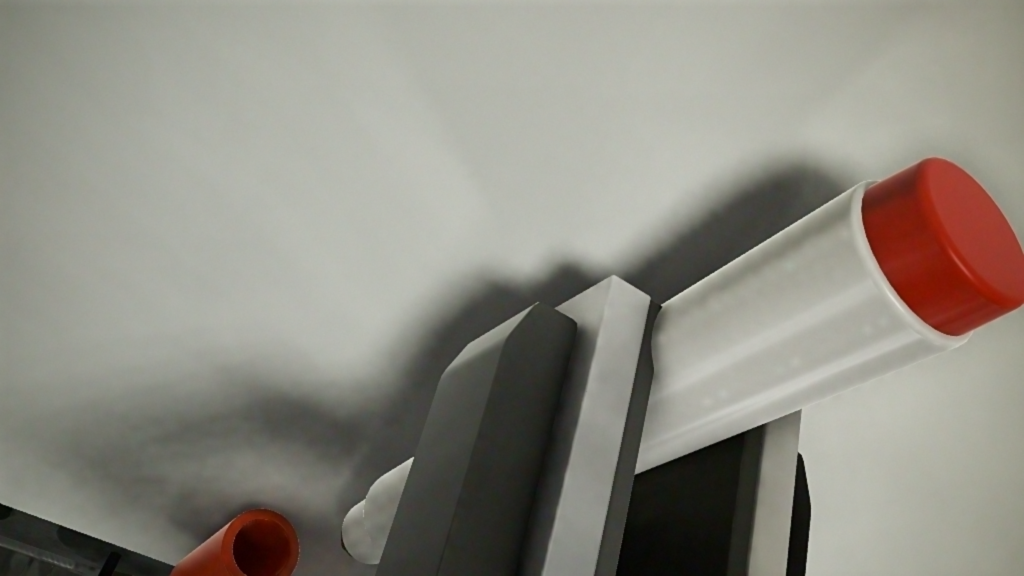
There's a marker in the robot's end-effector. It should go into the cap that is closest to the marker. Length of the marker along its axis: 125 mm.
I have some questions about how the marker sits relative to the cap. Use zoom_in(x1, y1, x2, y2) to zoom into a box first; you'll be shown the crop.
zoom_in(180, 256, 500, 576)
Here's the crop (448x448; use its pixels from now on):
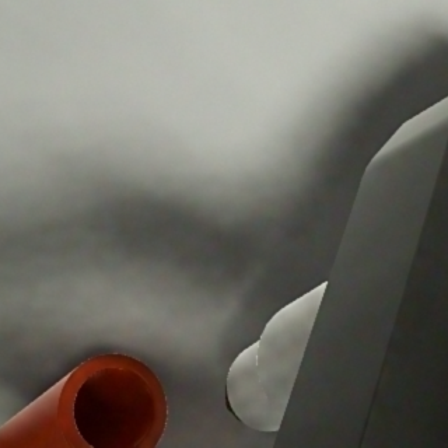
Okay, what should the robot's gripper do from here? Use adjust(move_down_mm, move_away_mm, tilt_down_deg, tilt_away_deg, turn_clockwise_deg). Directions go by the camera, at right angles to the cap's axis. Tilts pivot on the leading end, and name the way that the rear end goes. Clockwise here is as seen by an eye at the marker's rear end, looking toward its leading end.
adjust(-6.9, -5.3, 0, 7, 0)
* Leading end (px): [230, 405]
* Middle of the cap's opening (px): [115, 409]
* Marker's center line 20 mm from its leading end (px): [292, 374]
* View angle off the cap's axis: 26°
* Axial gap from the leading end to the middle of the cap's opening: 19.4 mm
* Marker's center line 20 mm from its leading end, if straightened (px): [307, 367]
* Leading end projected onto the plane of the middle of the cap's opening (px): [166, 437]
